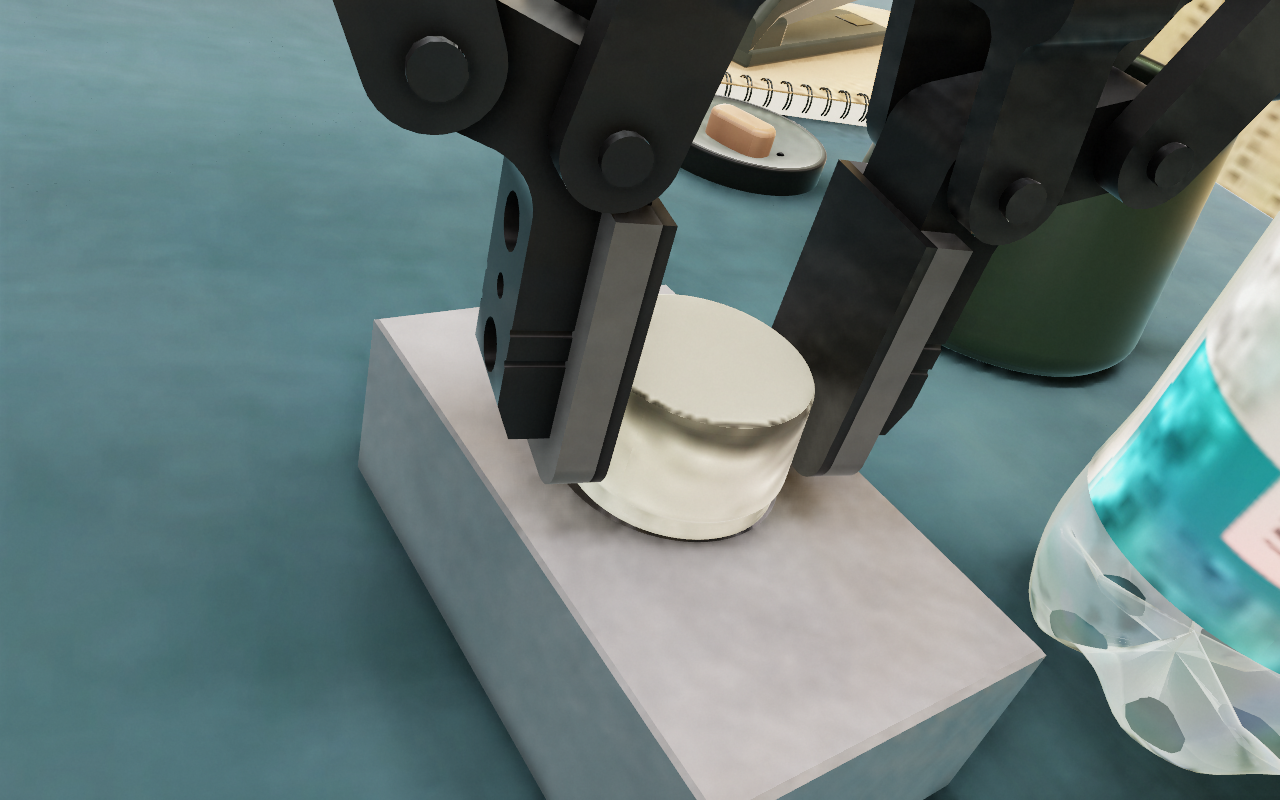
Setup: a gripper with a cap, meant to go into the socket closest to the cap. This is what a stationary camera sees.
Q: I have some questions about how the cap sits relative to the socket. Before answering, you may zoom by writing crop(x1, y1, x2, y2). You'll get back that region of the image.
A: crop(390, 250, 870, 730)
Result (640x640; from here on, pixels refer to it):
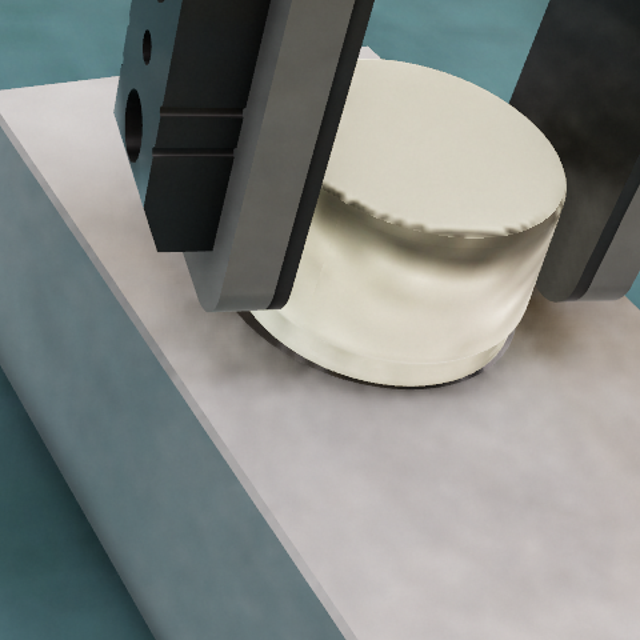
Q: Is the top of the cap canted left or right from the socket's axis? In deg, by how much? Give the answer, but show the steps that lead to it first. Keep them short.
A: Bottom at (371,284)
10 mm back along its center line: (397,209)
If it were straight, that would be at (397,210)
The difference has a component of 0.9 px left
At about 10.0 px/mm, that's 0.9 / 10.0 = 0.1 mm
Its top leans asin(0.1 / 10) = 1° that way, so its bottom points right
Answer: left, 1 degree
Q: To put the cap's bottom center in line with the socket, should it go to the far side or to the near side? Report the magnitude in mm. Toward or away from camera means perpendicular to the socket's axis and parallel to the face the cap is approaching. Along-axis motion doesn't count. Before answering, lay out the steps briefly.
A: Bottom at (371,284), socket at (366,275)
Gap along the axis ≈ 0.6 mm
Pushed straight in, it lands at (370,288)
Its miss has a component of 11.3 px to the near side
Scale that way ≈ 5.84 px/mm
Offset = 11.3 / 5.84 = 1.9 mm
Answer: far side, 1.9 mm
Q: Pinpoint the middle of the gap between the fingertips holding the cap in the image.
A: (406,198)
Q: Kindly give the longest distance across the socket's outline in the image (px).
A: 315 px
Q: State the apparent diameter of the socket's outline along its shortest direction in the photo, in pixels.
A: 193 px
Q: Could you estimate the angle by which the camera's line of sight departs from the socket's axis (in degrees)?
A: 52 degrees
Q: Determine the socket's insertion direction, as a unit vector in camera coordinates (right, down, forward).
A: [-0.24, 0.78, 0.57]
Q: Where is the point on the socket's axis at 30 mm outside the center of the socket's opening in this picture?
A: (450,33)
